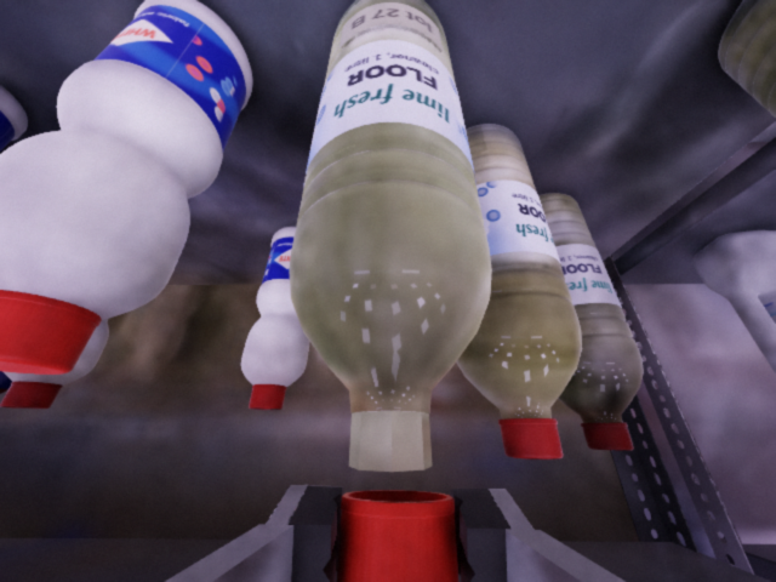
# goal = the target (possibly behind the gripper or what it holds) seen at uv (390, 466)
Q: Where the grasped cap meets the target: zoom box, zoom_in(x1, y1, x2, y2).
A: zoom_in(310, 362, 530, 582)
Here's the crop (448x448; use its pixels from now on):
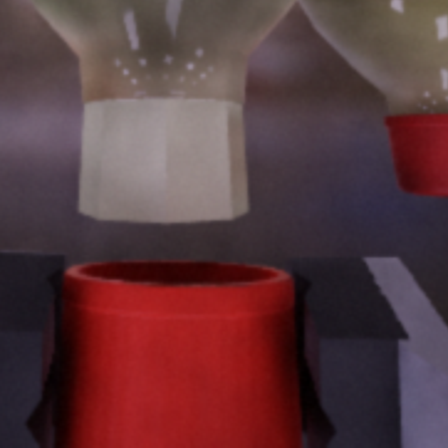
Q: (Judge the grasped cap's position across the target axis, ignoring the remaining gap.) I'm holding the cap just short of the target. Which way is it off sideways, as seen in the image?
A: Right.
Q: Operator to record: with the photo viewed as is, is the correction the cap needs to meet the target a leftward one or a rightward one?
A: Leftward
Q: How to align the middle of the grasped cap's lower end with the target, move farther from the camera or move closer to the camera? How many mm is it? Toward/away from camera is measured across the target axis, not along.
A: Hard to tell from this view: probably between 5.0 mm closer and 9.0 mm farther. A closer look or another angle would help.
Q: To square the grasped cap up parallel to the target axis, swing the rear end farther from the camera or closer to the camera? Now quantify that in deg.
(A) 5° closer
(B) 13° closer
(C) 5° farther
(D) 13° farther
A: C
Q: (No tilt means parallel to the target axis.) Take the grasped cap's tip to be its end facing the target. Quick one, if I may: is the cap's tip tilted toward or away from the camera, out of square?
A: Away
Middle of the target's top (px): [162, 212]
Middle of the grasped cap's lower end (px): [177, 270]
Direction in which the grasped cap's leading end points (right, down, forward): [0.01, -0.85, 0.53]
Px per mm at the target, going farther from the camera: 0.8
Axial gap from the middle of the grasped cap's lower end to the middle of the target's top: 6.1 mm
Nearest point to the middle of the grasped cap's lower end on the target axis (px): [162, 261]
